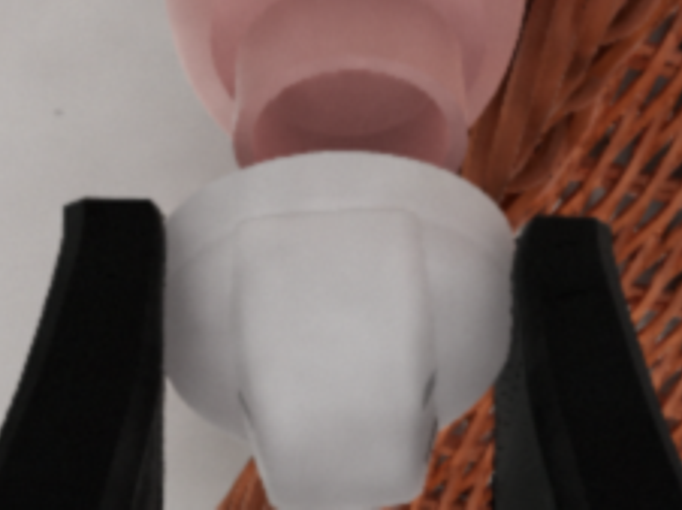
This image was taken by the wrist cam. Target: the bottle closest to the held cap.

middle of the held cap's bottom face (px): (333, 256)
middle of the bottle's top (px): (350, 142)
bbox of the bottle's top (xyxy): [231, 55, 467, 223]
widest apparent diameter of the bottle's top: 236 px
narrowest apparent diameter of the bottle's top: 166 px
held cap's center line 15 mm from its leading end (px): (340, 429)
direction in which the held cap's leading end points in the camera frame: [-0.07, -0.70, 0.71]
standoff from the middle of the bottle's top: 9.0 mm
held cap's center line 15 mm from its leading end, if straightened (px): (335, 416)
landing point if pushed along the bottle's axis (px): (332, 172)
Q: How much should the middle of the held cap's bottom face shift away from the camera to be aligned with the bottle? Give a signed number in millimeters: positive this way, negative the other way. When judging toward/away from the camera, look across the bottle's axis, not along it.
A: -3.4
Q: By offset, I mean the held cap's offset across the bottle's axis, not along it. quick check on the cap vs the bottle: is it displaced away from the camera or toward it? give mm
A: away from the camera, 3.4 mm
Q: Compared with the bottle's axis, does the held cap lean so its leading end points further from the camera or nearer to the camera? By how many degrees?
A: nearer, 6°
